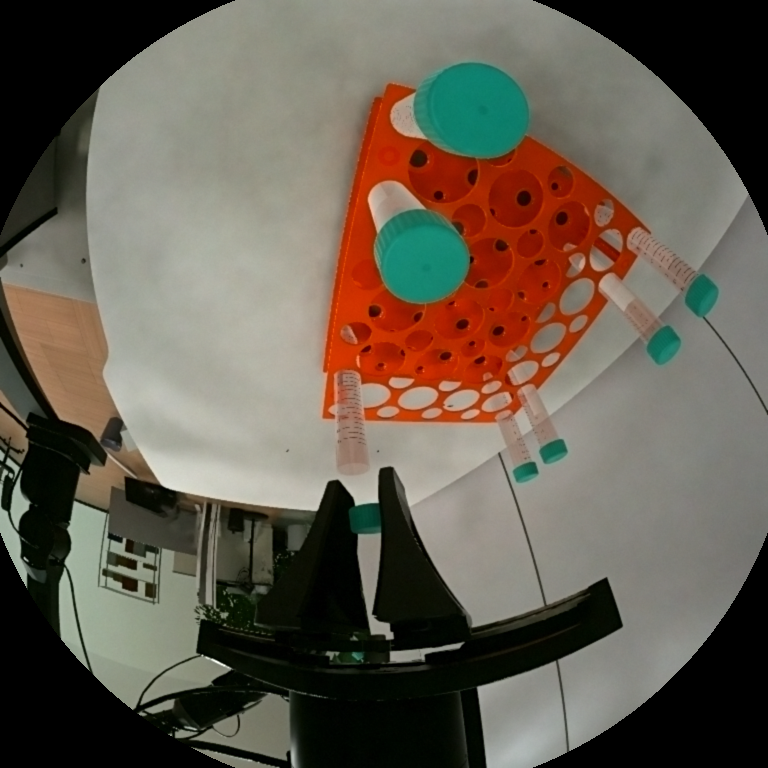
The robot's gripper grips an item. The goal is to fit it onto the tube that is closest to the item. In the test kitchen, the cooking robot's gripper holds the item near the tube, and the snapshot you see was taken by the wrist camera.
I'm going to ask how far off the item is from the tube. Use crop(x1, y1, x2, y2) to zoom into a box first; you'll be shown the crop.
crop(300, 440, 420, 560)
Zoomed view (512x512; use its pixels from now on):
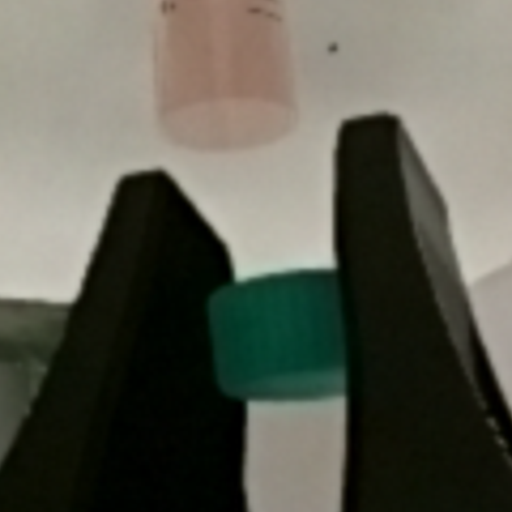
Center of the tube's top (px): (228, 128)
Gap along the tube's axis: 21.4 mm
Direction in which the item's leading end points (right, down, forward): [-0.12, -0.76, 0.64]
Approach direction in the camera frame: [-0.11, -0.77, 0.63]
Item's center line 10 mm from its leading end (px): (311, 380)
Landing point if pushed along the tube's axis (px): (285, 121)
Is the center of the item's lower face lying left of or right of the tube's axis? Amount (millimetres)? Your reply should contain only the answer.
Right, 6.8 mm
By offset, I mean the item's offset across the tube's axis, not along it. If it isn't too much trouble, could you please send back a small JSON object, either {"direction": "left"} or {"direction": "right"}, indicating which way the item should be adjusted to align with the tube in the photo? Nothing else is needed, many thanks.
{"direction": "left"}
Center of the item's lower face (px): (302, 295)
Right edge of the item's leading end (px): (398, 285)
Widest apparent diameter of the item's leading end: 192 px
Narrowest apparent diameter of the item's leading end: 50 px
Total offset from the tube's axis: 6.8 mm
